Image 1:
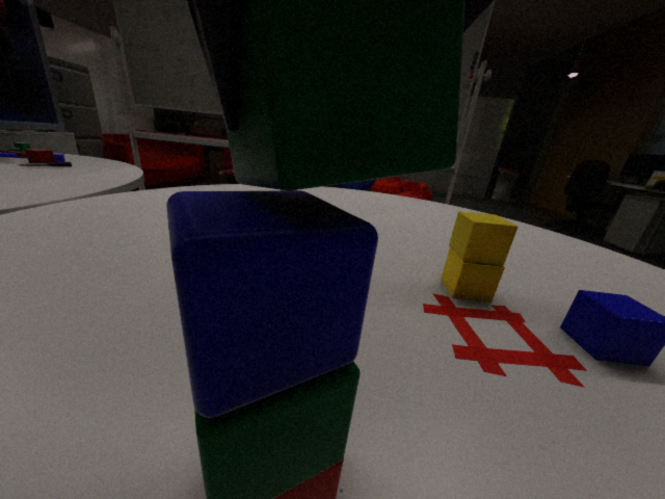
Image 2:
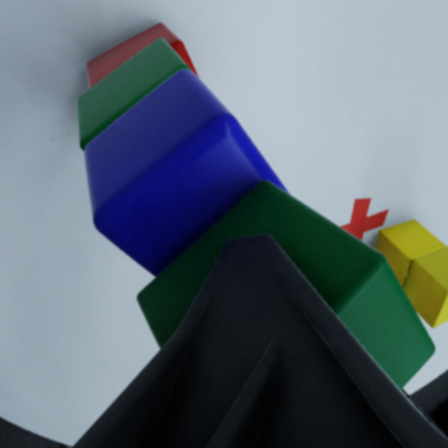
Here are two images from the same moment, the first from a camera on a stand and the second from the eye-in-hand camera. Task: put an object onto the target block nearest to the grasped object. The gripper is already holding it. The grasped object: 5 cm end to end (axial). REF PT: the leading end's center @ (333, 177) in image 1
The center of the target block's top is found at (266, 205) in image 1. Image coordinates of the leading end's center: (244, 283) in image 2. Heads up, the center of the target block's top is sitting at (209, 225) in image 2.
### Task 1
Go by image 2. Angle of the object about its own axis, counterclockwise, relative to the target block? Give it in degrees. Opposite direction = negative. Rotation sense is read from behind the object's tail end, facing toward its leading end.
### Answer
-1
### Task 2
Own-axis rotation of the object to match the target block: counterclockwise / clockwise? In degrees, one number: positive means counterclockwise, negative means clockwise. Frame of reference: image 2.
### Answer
1
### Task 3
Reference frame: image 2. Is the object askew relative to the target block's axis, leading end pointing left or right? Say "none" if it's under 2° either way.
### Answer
Left
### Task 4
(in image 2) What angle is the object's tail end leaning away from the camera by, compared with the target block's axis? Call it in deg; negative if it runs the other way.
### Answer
-9
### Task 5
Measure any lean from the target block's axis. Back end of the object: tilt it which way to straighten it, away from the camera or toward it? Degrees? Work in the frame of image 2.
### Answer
Away from the camera, 9°
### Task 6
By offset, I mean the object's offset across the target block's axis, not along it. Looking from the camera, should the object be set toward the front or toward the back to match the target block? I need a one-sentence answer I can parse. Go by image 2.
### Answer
It should be set toward the front.
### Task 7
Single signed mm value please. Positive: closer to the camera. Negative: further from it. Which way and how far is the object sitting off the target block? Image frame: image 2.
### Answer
-20.1
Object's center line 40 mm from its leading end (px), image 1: (320, 18)
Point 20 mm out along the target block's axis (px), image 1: (266, 130)
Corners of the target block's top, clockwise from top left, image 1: (171, 189), (305, 188), (377, 223), (179, 240)
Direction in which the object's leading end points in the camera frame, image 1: [0.09, 0.95, 0.31]
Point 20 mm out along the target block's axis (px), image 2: (234, 270)
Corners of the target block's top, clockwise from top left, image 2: (96, 228), (230, 120), (303, 221), (194, 305)
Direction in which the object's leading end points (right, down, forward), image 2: [-0.52, -0.27, 0.81]
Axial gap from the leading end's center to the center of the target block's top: 8.6 mm
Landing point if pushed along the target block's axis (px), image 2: (234, 266)
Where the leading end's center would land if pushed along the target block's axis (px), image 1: (330, 205)
